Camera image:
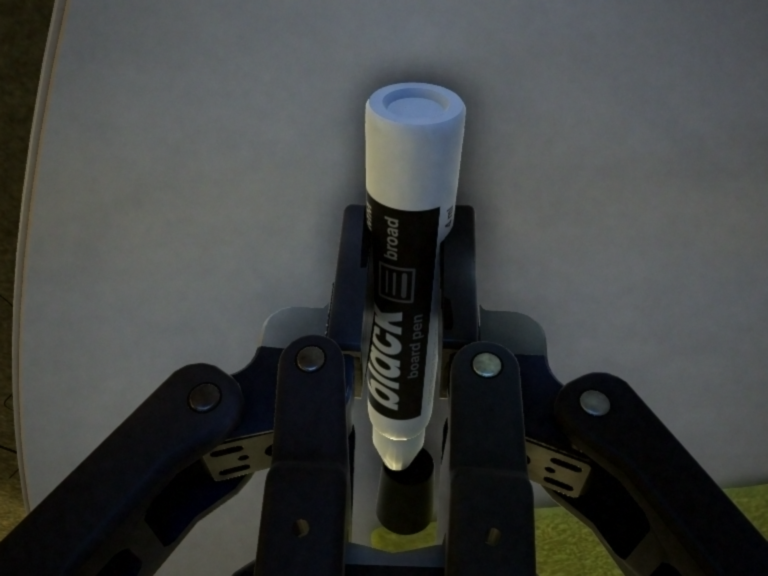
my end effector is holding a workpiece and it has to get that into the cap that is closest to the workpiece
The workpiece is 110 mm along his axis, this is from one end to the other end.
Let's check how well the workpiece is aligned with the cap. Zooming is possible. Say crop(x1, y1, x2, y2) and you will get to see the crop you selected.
crop(310, 310, 520, 520)
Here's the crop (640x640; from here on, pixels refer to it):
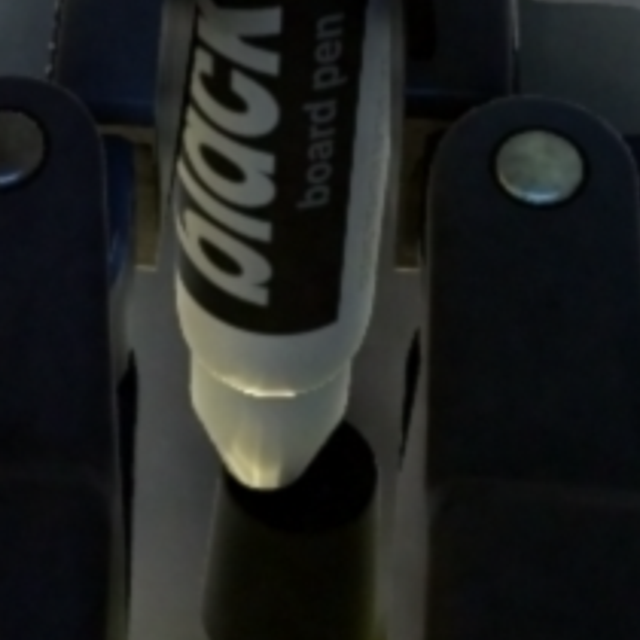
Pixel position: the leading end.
(266, 452)
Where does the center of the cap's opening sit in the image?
(300, 470)
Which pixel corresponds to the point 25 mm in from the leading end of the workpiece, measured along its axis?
(274, 282)
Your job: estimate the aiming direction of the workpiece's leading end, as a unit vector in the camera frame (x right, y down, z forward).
[-0.02, 0.76, 0.65]
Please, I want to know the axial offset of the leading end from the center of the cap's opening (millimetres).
2.8
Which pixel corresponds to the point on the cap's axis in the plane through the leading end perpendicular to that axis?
(301, 451)
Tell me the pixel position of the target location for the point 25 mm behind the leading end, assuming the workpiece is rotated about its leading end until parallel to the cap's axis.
(278, 272)
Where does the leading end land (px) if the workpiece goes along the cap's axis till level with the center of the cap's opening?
(264, 471)
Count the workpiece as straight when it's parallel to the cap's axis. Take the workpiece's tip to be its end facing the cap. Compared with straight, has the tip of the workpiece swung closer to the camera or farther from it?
farther
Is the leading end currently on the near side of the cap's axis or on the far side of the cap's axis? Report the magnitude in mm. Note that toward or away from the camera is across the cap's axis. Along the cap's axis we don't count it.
0.5 mm to the near side
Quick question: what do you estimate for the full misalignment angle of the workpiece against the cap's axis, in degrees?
3
